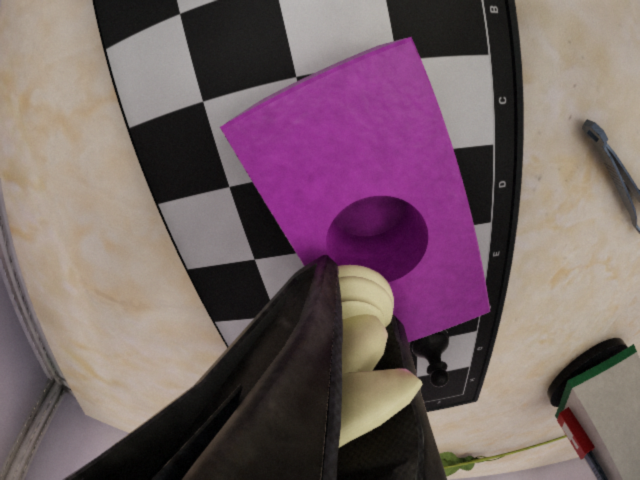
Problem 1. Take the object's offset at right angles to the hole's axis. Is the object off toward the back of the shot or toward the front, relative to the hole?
Toward the back

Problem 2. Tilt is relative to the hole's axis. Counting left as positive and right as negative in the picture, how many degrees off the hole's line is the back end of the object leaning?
-2°

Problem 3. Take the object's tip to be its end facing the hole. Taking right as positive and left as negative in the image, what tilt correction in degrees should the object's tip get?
2°

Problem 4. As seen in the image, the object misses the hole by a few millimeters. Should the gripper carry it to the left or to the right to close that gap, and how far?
To the right, 10.1 mm

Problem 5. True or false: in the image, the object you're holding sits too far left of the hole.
True

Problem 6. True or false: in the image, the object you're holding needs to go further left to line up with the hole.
False

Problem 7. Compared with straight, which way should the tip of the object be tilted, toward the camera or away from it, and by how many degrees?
Toward the camera, 2°

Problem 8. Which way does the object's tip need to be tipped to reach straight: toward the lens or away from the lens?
Toward the lens, by 2°.
